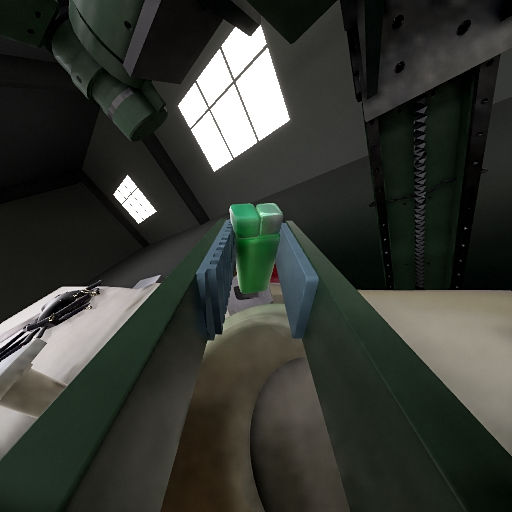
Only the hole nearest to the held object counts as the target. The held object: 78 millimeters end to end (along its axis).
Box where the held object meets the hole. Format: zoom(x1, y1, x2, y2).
zoom(190, 200, 320, 330)
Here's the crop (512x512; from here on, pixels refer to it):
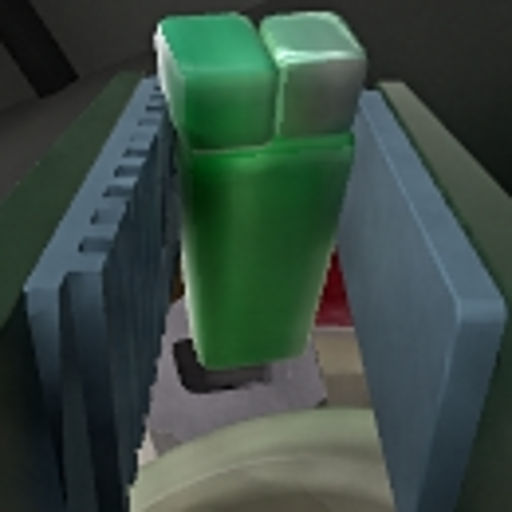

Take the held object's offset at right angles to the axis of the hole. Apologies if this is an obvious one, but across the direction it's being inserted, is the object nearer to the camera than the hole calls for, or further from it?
nearer

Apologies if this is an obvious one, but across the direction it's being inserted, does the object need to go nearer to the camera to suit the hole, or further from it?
further

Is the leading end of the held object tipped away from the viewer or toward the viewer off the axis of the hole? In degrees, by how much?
0 degrees

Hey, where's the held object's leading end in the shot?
[247, 345]

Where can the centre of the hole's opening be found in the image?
[230, 360]

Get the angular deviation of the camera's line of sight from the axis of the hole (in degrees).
21 degrees

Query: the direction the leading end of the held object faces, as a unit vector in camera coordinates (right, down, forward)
[-0.06, 0.56, 0.83]

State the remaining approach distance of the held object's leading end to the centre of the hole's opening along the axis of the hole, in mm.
15.4 mm

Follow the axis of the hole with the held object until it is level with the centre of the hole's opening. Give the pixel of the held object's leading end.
[245, 372]

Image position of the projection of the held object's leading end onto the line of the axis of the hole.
[230, 333]
